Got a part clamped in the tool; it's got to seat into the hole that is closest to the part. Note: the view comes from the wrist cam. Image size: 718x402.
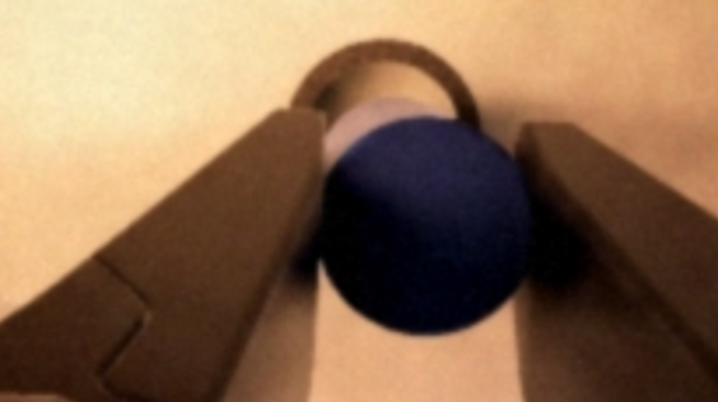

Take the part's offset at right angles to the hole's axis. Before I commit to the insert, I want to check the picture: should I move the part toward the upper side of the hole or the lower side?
Move it toward the upper side in the picture.
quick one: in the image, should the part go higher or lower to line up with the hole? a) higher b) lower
a
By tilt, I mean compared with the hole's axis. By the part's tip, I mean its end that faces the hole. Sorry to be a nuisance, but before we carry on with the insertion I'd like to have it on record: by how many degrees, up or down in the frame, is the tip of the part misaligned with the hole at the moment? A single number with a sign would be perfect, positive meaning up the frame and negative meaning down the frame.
-6°
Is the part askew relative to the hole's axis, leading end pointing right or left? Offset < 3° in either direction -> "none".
none
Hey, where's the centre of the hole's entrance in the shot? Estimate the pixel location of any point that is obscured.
[382, 137]
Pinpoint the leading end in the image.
[392, 170]
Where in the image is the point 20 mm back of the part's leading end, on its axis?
[403, 188]
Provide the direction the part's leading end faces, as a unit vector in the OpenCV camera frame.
[0.02, -0.03, 1.00]
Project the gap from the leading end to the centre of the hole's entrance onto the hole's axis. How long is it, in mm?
Unclear when looking along the axis: roughly 2 to 19 mm. A side view would help.
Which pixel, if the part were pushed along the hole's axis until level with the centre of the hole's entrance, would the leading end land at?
[388, 159]
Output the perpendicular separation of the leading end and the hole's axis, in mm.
3
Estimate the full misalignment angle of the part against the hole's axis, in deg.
6
